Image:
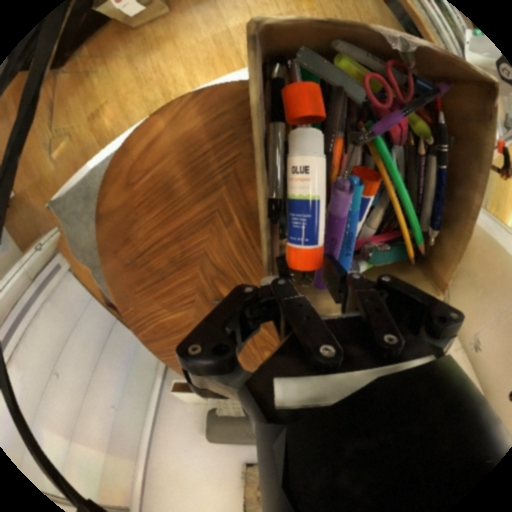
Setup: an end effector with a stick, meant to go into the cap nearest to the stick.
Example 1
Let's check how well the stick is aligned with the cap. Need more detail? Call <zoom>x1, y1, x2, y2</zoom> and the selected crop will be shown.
<zoom>240, 70, 400, 230</zoom>
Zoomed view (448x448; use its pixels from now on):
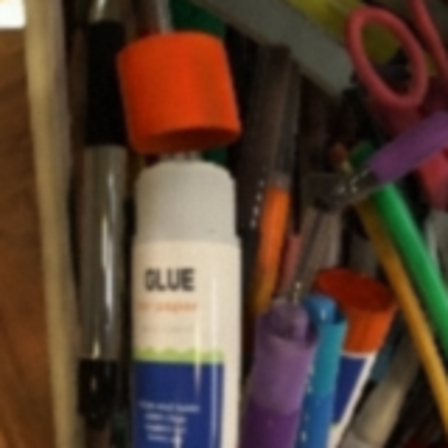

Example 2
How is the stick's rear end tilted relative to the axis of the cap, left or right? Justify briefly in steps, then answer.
Leading end at (184, 171)
50 mm back along its center line: (189, 368)
If it were straight, that would be at (211, 366)
The difference has a component of 22.2 px left
At about 3.97 px/mm, that's 22.2 / 3.97 = 5.6 mm
Its rear end leans asin(5.6 / 50) = 6° that way, so its leading end points right
So: Left

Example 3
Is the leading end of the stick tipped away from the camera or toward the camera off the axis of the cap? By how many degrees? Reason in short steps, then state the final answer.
If it were straight, the stick would be seen about 79° from end-on
It's seen about 74° from end-on
Its rear end leans 79 - 74 = 5° toward the camera, so its leading end points away from the camera
So: Away, 5°
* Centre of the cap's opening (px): (186, 141)
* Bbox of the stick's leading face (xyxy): [139, 158, 229, 182]
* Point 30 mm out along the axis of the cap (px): (205, 255)
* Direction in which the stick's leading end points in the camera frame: [-0.03, -0.96, -0.27]
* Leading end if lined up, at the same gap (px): (191, 170)
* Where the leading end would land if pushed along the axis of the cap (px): (178, 142)
